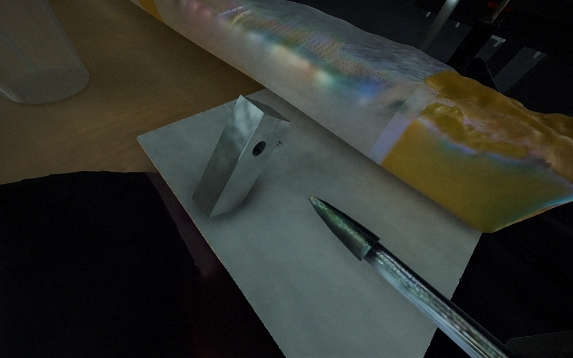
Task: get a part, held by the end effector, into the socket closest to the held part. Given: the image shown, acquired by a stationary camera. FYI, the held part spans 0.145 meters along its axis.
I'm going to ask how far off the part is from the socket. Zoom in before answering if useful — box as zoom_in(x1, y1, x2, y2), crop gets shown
zoom_in(210, 100, 360, 250)
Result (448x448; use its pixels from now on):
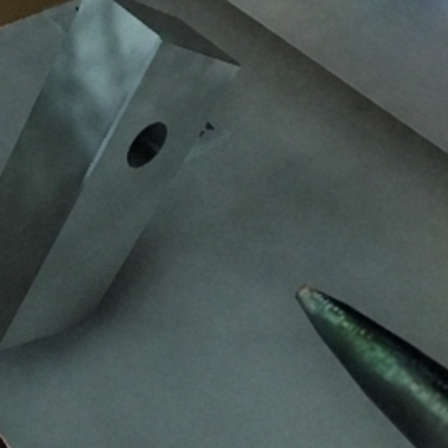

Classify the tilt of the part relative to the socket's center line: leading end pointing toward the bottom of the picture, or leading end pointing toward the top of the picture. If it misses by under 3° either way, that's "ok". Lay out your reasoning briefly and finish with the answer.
Leading end at (300, 291)
20 mm back along its center line: (417, 390)
If it were straight, that would be at (417, 394)
The difference has a component of 3.0 px toward the top of the picture
At about 8.04 px/mm, that's 3.0 / 8.04 = 0.4 mm
Its rear end leans asin(0.4 / 20) = 1° that way, so its leading end points toward the bottom of the picture
Answer: ok

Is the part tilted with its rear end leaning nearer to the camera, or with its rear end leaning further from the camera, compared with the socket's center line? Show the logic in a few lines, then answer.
If it were straight, the part would be seen about 79° from end-on
It's seen about 66° from end-on
Its rear end leans 79 - 66 = 13° nearer to the camera, so its leading end points further from the camera
Answer: Nearer
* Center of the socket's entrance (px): (147, 145)
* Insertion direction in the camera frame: [-0.71, -0.63, 0.33]
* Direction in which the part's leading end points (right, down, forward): [-0.64, -0.55, 0.54]
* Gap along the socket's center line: 32.5 mm
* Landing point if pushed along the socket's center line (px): (146, 154)
